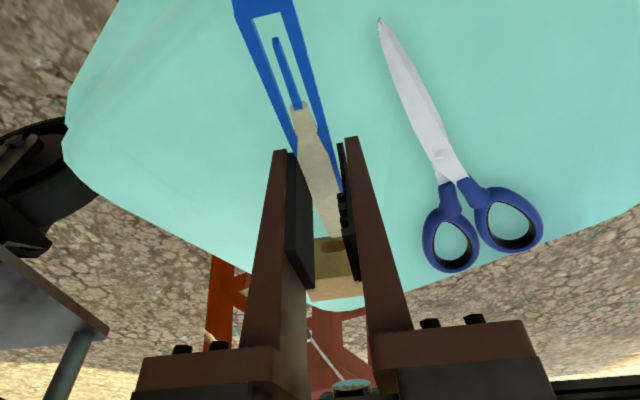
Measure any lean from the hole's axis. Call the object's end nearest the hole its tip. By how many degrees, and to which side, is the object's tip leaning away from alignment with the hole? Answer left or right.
5 degrees, right
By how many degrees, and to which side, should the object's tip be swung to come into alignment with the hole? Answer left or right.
5 degrees, left
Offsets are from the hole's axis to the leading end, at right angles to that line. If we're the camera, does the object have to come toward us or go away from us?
toward us
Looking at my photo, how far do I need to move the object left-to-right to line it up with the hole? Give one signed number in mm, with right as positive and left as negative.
-4.6 mm
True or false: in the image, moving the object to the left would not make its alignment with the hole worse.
True
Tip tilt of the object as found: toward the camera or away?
As found, the tip is tilted 5° away from the camera.
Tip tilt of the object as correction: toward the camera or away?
As correction, the tip should be tilted 5° toward the camera.
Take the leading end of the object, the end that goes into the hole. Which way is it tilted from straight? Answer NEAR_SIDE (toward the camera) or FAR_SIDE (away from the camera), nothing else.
FAR_SIDE
